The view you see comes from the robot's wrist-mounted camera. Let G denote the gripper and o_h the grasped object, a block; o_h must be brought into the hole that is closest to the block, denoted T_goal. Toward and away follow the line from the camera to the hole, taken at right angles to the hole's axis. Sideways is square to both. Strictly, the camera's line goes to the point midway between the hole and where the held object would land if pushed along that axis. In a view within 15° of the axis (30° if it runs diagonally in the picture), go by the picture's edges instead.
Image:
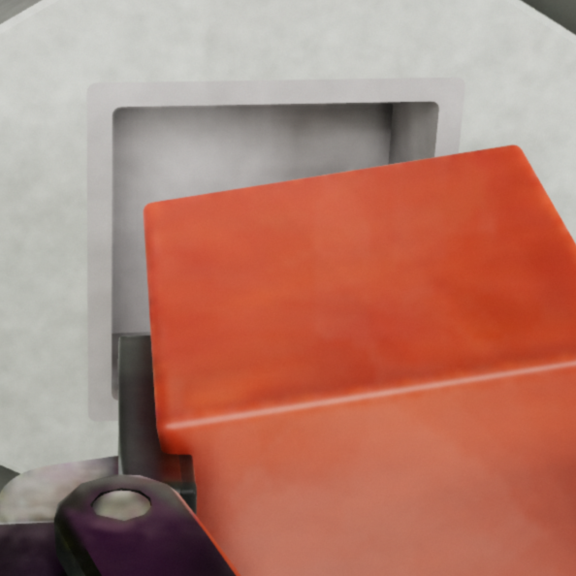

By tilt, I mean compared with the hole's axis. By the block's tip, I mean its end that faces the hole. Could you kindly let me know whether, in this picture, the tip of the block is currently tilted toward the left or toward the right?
The tip is tilted toward the right.
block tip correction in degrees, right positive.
-7
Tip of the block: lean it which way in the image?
Left
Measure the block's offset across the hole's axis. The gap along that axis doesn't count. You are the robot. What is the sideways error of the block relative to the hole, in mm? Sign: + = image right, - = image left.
+5 mm
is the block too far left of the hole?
no
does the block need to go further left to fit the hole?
yes
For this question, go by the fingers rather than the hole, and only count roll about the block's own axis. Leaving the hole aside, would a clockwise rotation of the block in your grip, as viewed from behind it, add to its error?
No
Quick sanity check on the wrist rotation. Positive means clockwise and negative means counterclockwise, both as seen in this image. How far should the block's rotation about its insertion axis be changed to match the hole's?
11°
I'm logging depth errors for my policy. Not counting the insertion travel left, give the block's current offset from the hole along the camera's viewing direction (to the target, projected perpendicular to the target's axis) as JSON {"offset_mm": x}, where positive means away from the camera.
{"offset_mm": -2}
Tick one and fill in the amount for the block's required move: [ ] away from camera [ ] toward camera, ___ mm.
Away from camera, 2 mm
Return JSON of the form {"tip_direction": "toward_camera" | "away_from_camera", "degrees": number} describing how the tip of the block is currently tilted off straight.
{"tip_direction": "toward_camera", "degrees": 6}
